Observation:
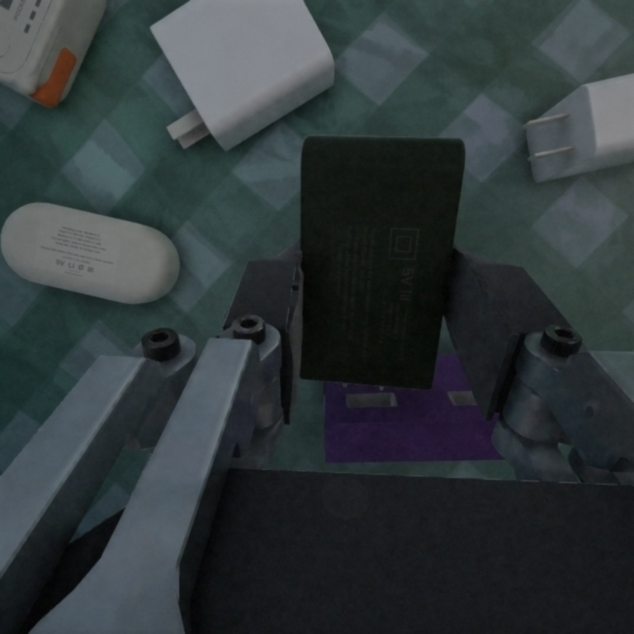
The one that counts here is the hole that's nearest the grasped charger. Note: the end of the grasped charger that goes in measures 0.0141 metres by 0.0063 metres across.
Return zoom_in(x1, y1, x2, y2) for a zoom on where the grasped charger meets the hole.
zoom_in(300, 230, 500, 430)
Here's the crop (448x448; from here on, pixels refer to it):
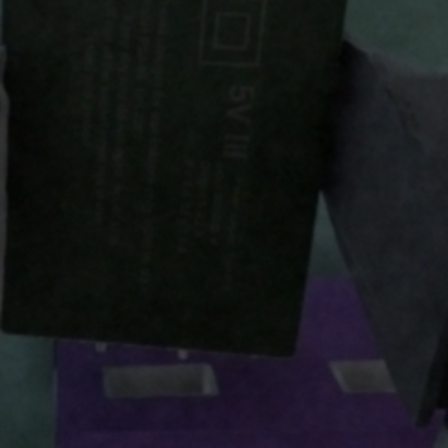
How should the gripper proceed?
Tilt the grasped charger's rear end 3 deg left, pivoting on its leading end. Roll it 7 deg counterclockwise, as seen from its rear end. Move the grasped charger 2.8 mm right and 2.6 mm to the far side. Then slide it straight in.
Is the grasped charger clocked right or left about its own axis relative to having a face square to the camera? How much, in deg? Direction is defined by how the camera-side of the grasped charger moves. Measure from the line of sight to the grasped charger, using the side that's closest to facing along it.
1 deg right
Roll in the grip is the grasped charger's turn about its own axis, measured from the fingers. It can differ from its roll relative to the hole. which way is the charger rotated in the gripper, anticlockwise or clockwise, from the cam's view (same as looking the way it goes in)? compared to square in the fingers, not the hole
clockwise
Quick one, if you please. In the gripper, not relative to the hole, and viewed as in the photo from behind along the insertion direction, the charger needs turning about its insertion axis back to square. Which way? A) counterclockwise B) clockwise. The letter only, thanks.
A
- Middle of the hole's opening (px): (159, 380)
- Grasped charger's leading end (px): (141, 346)
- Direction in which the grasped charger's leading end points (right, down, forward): [-0.02, 0.93, 0.38]
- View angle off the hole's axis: 57 deg
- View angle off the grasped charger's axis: 59 deg
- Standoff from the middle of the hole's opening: 7.8 mm
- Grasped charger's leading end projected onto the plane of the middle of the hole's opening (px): (141, 388)
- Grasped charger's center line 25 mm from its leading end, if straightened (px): (142, 198)
